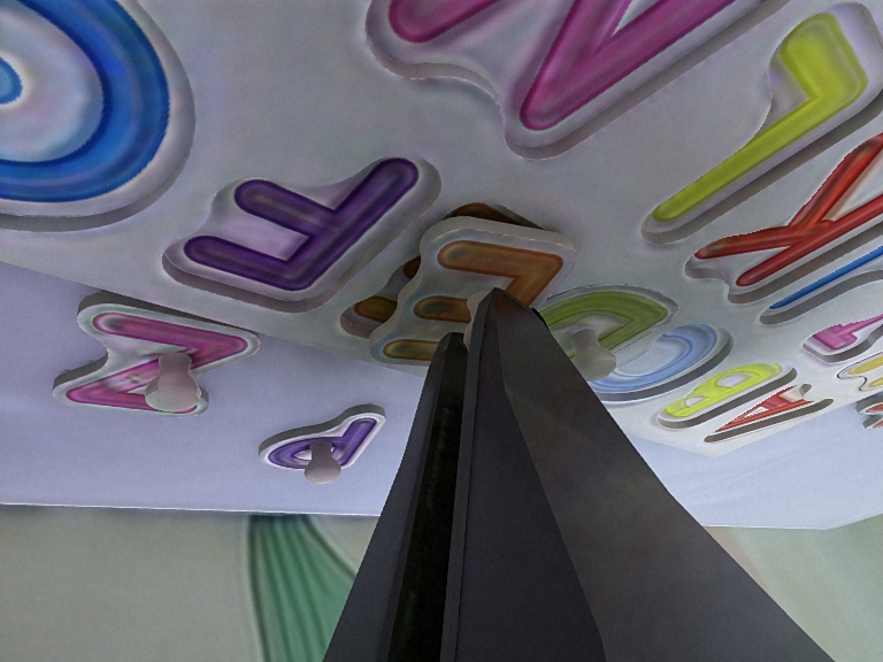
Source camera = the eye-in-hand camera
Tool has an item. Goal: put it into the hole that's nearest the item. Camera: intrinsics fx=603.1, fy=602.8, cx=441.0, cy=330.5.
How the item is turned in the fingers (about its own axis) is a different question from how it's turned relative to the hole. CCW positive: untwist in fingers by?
-15°
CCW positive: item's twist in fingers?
+15°
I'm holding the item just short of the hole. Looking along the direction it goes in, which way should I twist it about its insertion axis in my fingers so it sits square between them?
Clockwise
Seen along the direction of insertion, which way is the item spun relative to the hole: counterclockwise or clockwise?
It's spun counterclockwise.
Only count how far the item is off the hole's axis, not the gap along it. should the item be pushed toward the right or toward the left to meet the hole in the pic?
toward the left
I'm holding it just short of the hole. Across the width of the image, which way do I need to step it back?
To the left.
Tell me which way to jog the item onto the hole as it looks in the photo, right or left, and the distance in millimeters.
Left, 1.7 millimeters
